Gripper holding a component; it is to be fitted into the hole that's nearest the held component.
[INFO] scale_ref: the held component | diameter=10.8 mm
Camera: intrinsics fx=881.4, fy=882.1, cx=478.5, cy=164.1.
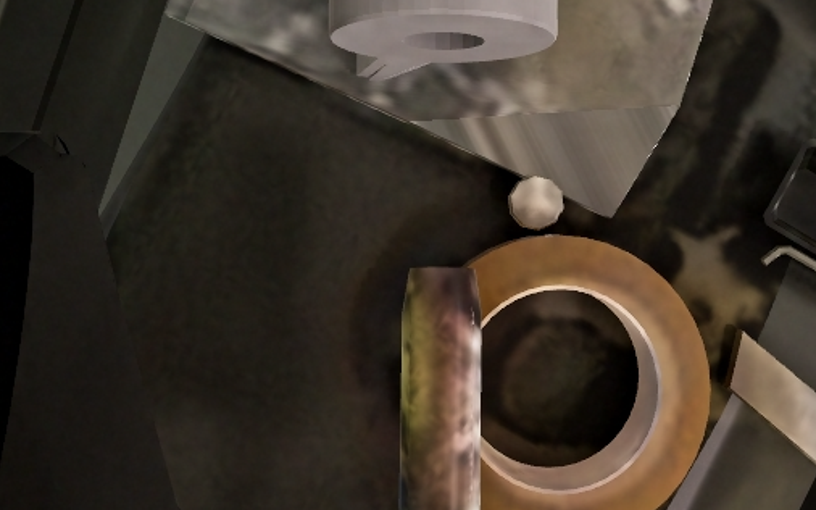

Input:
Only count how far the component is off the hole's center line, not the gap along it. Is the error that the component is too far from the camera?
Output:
No
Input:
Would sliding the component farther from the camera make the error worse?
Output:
No
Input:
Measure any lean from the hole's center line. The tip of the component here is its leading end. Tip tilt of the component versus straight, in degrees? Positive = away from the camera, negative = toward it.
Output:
+5°
